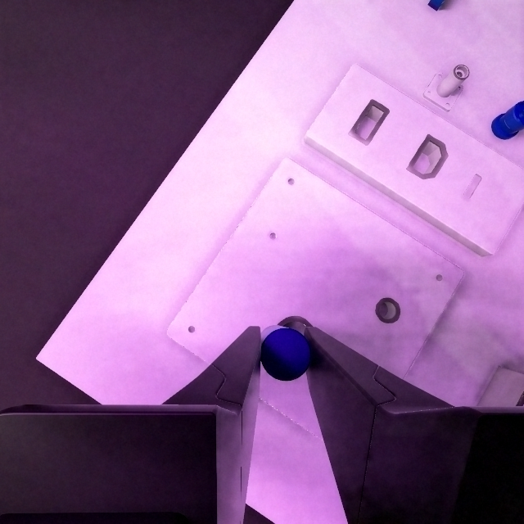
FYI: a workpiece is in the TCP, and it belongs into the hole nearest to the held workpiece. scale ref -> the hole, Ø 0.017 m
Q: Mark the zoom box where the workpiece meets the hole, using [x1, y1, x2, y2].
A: [210, 280, 330, 400]
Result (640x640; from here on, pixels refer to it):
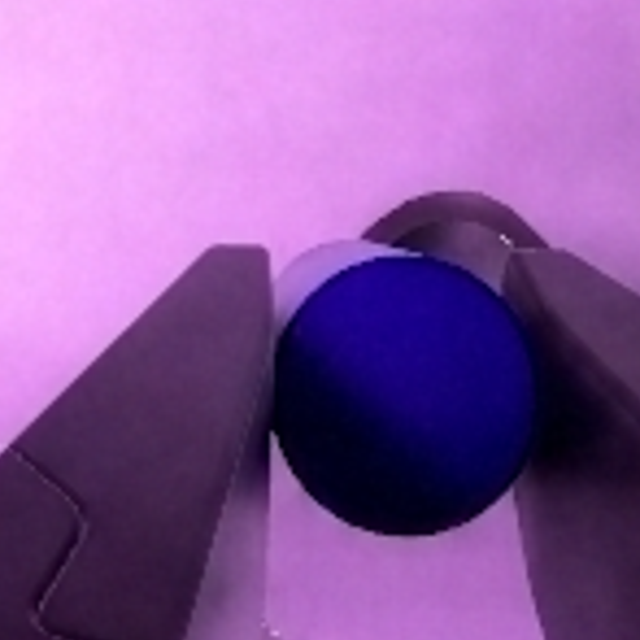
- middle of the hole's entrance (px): [452, 313]
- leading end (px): [349, 331]
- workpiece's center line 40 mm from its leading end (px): [392, 378]
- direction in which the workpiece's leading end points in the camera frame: [-0.03, 0.19, 0.98]
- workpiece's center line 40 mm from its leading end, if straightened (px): [394, 438]
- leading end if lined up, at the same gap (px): [462, 325]
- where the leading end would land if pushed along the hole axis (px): [344, 319]

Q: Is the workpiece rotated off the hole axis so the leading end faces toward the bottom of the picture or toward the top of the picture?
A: down

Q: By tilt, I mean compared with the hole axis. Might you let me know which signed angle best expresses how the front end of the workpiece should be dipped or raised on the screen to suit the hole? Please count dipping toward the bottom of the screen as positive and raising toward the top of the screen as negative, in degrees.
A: -5°
